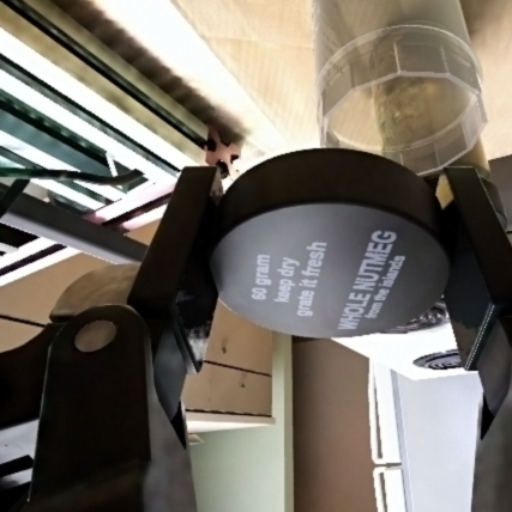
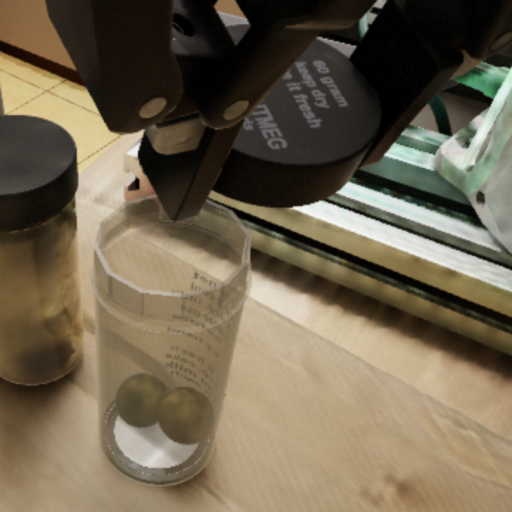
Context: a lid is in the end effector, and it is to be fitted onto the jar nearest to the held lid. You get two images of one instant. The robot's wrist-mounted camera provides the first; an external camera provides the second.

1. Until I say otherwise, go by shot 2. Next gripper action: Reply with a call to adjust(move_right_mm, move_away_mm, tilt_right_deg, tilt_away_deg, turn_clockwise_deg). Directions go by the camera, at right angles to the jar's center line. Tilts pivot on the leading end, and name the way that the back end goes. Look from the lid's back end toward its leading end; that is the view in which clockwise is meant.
adjust(-19.2, -8.9, -10, 9, 0)
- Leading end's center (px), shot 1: (331, 234)
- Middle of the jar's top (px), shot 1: (402, 134)
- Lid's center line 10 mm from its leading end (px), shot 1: (330, 271)
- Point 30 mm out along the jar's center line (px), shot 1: (419, 234)
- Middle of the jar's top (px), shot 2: (171, 241)
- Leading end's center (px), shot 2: (257, 132)
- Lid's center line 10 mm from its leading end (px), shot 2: (271, 100)
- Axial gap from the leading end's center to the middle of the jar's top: 30.6 mm
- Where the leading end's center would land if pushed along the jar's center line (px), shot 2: (242, 226)
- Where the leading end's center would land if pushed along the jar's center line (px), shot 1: (324, 127)
